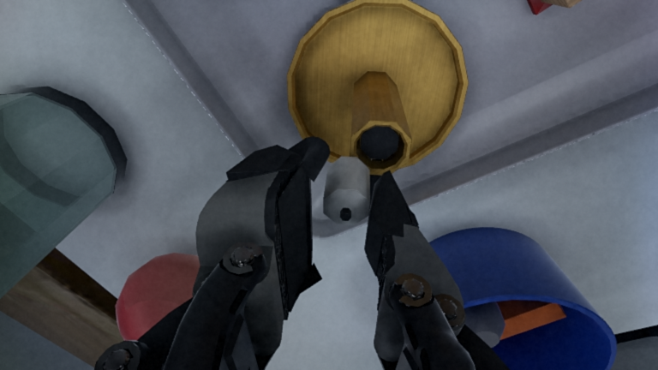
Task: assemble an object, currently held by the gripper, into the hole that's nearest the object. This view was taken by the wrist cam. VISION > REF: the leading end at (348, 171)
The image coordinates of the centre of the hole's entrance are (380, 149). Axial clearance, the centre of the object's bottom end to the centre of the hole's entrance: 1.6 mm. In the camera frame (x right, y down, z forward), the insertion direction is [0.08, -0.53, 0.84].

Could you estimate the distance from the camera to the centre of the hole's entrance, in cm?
13.9 cm
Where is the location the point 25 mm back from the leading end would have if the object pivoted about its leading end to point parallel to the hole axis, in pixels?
(346, 208)
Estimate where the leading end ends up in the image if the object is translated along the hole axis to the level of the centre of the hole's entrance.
(348, 169)
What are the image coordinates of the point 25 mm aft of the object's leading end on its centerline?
(345, 213)
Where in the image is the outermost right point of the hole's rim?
(405, 148)
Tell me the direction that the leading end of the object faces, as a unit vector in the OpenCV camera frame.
[0.08, -0.60, 0.79]
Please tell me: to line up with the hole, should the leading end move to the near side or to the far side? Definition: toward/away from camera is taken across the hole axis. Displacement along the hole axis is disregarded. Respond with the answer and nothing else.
Near side
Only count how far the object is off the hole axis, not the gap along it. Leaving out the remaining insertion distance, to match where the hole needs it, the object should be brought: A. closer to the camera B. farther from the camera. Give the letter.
A
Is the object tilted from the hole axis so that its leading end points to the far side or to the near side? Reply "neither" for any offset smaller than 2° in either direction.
Near side
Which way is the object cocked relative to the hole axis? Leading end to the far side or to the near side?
Near side
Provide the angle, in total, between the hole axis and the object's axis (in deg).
5.0°
